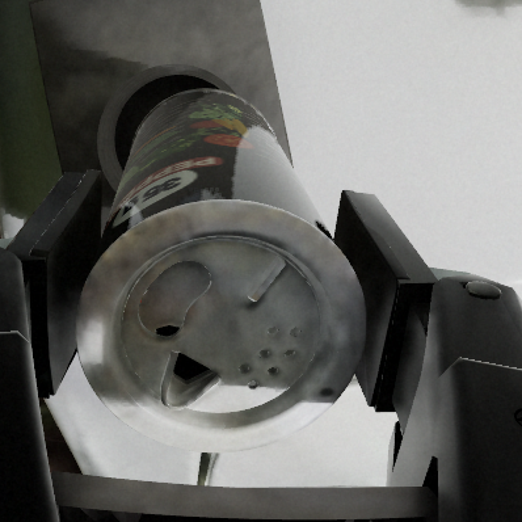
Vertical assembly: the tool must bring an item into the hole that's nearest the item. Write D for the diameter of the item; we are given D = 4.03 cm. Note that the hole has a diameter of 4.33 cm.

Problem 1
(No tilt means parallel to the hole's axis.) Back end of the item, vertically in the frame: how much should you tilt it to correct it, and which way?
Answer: 12°, up
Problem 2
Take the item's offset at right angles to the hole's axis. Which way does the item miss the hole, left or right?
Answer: right
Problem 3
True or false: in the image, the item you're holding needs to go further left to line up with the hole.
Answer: True
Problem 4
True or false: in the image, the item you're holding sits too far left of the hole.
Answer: False
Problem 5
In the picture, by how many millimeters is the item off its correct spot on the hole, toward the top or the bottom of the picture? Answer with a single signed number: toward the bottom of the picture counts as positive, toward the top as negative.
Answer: +6 mm
